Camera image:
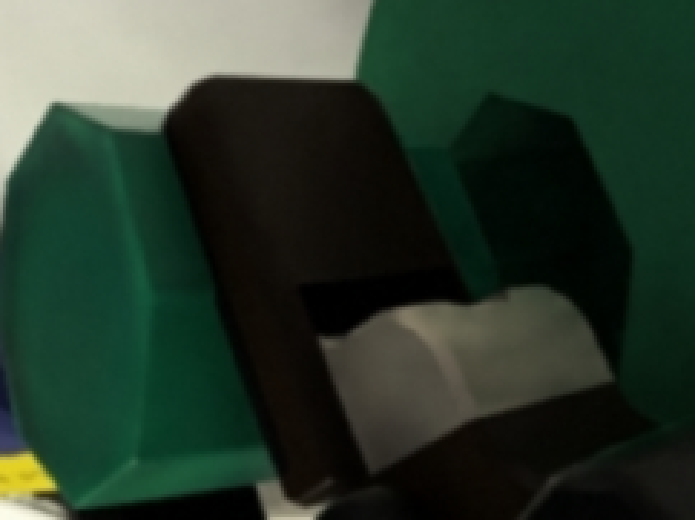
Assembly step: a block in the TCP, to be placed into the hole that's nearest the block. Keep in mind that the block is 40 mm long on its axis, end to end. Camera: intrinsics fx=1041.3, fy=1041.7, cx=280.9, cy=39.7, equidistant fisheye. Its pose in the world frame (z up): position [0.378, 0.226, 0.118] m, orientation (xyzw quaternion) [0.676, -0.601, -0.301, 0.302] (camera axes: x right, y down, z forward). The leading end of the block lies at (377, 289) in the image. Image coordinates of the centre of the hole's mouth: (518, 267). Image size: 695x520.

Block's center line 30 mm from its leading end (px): (143, 298)
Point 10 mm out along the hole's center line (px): (441, 280)
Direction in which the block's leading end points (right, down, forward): [0.83, 0.10, 0.55]

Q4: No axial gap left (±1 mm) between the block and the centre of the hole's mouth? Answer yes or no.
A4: No
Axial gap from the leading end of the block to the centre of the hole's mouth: 13.1 mm
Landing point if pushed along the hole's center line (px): (473, 274)

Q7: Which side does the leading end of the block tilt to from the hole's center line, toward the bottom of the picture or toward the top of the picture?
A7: Down

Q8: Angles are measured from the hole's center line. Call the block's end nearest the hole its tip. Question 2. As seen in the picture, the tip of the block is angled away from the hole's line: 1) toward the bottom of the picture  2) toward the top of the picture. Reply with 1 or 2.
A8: 1

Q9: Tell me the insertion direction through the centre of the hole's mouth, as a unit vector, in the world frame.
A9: [-0.16, -0.94, -0.30]

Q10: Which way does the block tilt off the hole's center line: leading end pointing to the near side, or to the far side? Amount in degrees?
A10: Far side, 15°

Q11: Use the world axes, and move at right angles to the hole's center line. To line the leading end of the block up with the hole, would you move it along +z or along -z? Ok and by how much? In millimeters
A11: +z, 3.6 mm

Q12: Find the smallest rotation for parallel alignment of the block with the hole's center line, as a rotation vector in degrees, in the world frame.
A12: [-2, -4, 14]

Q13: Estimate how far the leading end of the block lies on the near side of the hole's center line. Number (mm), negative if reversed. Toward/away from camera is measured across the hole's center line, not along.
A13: -10.2

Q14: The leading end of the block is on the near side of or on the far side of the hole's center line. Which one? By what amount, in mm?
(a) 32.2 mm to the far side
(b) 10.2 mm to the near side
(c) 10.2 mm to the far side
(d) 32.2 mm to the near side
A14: c

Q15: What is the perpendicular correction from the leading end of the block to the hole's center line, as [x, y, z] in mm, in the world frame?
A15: [9.1, -2.7, 3.6]

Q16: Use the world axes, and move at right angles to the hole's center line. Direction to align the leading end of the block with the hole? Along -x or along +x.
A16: +x
